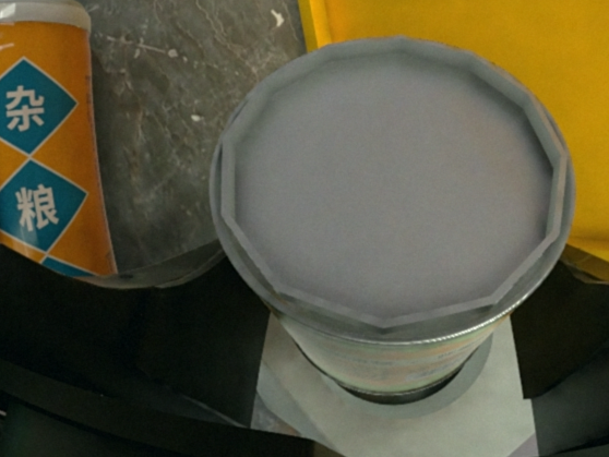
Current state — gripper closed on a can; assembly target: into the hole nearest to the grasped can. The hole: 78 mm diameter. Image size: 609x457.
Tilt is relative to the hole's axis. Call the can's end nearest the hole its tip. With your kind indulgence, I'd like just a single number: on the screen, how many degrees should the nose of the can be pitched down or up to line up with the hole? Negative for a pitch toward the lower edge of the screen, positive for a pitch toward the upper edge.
+19°
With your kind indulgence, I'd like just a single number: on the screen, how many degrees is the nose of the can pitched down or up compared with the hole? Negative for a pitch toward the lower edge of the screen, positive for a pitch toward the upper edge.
-19°
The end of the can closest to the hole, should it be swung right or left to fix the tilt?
It should be swung left.
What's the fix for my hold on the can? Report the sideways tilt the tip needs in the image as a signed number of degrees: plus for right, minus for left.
-6°
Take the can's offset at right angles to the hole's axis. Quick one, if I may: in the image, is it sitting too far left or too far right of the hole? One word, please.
left
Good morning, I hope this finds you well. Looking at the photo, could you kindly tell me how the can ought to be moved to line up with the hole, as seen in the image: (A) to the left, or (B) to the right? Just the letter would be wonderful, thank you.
B
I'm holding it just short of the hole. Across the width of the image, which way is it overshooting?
To the left.
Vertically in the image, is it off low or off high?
High
